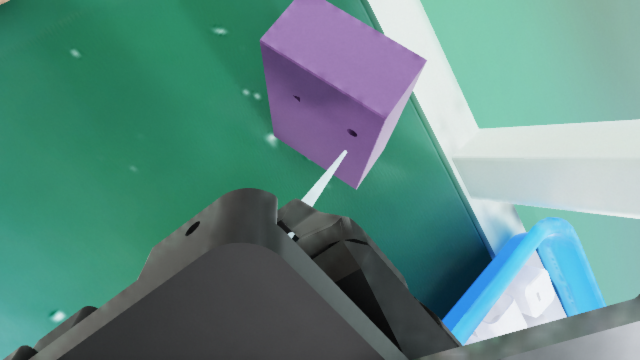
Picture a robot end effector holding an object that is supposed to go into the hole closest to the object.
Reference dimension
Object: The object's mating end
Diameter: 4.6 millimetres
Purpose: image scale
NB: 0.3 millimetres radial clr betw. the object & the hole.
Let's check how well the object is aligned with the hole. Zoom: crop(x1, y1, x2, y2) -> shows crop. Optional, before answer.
crop(270, 70, 400, 200)
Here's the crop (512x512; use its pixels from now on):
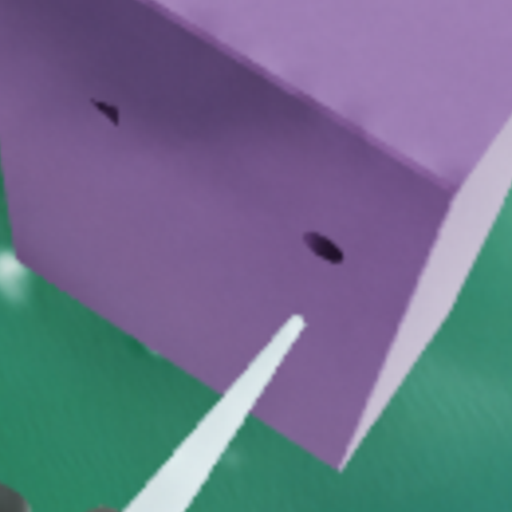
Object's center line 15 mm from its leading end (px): (221, 423)
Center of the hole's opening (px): (322, 247)
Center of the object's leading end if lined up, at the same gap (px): (270, 319)
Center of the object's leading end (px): (298, 320)

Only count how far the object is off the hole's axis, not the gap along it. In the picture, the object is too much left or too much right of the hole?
Too much right
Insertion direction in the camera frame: [0.56, -0.78, 0.28]
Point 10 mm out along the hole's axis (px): (272, 317)
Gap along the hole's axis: 10 mm

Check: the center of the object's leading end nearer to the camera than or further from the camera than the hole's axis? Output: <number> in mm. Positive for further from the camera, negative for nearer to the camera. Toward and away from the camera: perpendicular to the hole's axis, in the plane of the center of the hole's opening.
-5

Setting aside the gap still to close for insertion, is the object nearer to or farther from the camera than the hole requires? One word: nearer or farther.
nearer

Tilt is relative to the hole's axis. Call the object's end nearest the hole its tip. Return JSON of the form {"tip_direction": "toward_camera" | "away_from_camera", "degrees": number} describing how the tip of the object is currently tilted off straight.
{"tip_direction": "away_from_camera", "degrees": 10}
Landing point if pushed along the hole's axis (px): (351, 246)
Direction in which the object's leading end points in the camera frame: [0.54, -0.72, 0.45]
